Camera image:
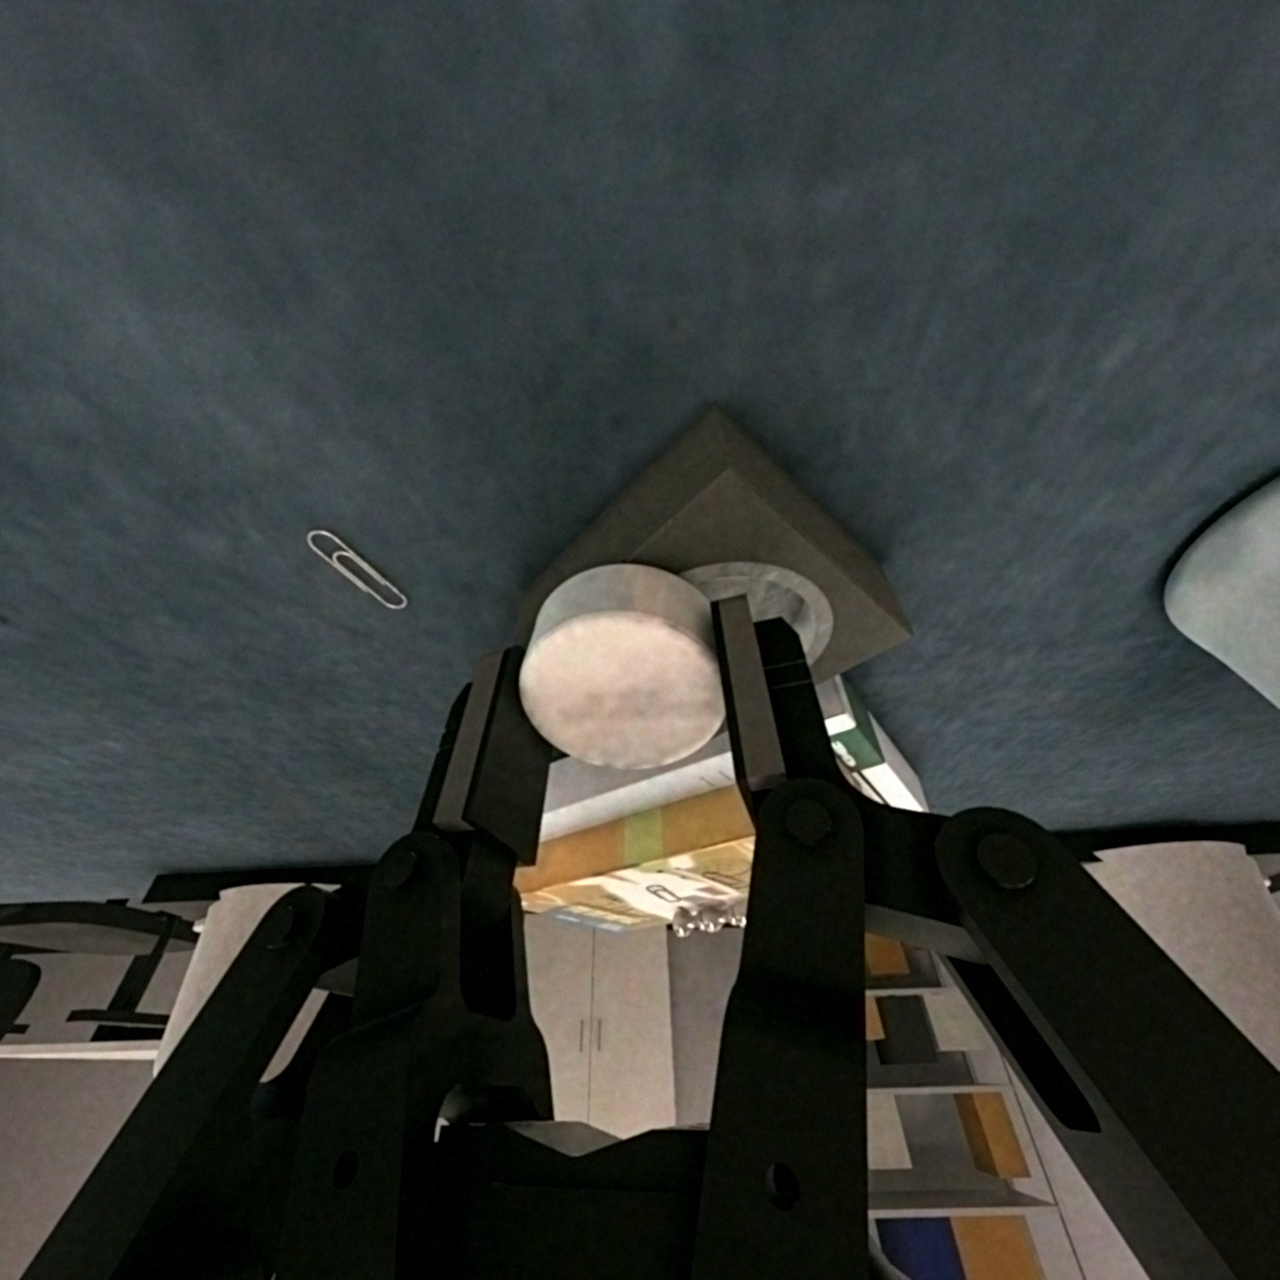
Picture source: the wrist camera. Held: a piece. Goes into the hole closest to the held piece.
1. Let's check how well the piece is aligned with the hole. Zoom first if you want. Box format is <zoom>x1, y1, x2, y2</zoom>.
<zoom>410, 330, 1100, 1020</zoom>
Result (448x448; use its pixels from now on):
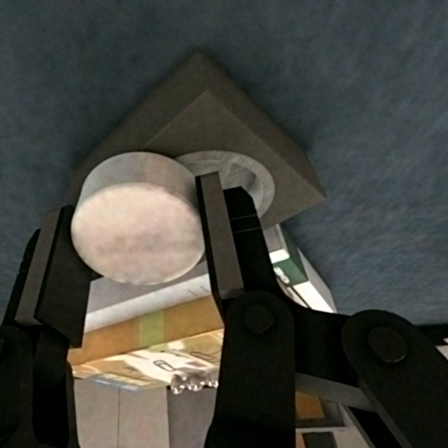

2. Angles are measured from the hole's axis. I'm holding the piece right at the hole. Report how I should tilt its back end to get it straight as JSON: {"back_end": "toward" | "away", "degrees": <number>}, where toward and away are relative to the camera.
{"back_end": "away", "degrees": 14}

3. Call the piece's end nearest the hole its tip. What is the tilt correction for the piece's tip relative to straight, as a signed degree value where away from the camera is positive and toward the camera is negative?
-14°

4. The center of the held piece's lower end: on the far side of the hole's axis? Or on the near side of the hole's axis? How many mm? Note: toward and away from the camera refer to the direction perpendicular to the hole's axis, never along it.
8 mm to the near side

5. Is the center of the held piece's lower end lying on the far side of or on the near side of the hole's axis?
near side

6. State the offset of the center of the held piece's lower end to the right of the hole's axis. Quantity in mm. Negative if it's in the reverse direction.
-21

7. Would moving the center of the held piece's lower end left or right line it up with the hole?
right

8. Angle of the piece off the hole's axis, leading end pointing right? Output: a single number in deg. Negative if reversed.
3

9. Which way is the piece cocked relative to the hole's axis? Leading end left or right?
right

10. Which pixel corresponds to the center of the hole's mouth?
x=203, y=203

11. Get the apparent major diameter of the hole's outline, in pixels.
119

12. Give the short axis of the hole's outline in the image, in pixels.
74

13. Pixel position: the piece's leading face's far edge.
x=148, y=250

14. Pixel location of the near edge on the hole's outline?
x=204, y=160

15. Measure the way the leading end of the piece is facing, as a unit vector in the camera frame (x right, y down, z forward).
[0.05, -0.60, 0.80]

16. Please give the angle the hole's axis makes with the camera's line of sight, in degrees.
51

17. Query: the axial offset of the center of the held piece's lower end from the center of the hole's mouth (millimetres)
6

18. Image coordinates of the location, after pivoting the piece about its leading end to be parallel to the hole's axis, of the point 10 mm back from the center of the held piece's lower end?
x=142, y=231

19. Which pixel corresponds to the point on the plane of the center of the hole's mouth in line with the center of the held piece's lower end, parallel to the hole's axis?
x=142, y=193
